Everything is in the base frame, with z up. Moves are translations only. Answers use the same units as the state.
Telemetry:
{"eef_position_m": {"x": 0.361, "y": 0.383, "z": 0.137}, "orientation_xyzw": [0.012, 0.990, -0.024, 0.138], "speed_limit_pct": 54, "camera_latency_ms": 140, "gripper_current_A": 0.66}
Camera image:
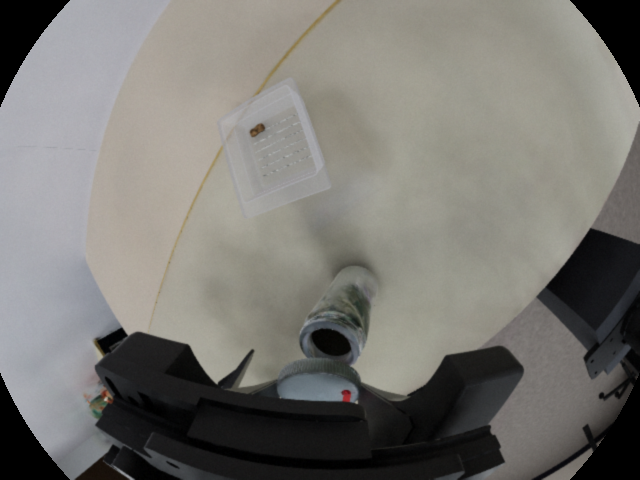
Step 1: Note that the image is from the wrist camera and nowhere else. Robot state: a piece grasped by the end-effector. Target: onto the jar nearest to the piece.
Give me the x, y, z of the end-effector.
{"x": 0.361, "y": 0.383, "z": 0.137}
